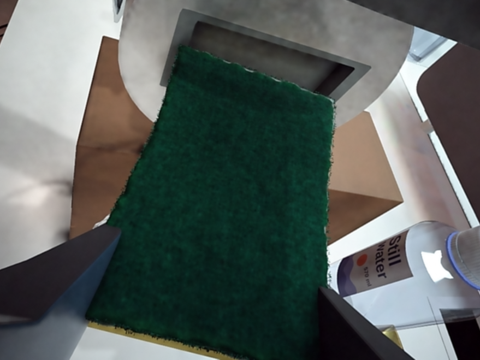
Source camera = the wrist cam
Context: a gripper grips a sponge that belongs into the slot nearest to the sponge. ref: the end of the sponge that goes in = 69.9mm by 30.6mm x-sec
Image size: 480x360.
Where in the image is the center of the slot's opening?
(263, 75)
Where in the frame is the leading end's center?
(248, 92)
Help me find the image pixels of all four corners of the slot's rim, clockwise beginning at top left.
(197, 19), (355, 67), (310, 115), (172, 83)
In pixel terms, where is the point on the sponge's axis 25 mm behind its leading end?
(238, 136)
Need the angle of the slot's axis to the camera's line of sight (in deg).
46
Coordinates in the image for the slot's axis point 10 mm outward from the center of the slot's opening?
(266, 92)
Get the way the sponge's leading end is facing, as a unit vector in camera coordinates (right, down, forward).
[0.19, -0.80, 0.56]
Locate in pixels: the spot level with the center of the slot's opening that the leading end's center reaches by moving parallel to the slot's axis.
(246, 79)
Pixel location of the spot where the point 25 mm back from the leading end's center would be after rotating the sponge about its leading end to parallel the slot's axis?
(254, 138)
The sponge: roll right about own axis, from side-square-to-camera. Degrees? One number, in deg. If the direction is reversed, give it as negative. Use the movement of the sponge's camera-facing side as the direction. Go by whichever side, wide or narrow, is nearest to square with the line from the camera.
10
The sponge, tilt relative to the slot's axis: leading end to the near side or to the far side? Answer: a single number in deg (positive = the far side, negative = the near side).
5
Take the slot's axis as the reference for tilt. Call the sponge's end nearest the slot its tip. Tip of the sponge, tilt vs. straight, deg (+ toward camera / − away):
-5°
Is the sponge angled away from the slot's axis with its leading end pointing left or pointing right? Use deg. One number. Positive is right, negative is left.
14
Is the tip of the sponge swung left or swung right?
It's swung right.
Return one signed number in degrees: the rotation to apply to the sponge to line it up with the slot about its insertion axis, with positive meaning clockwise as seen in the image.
6
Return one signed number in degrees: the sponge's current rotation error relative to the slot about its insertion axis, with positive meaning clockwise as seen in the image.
-6
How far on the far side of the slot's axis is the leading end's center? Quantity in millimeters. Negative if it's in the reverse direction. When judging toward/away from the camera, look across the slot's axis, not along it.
1
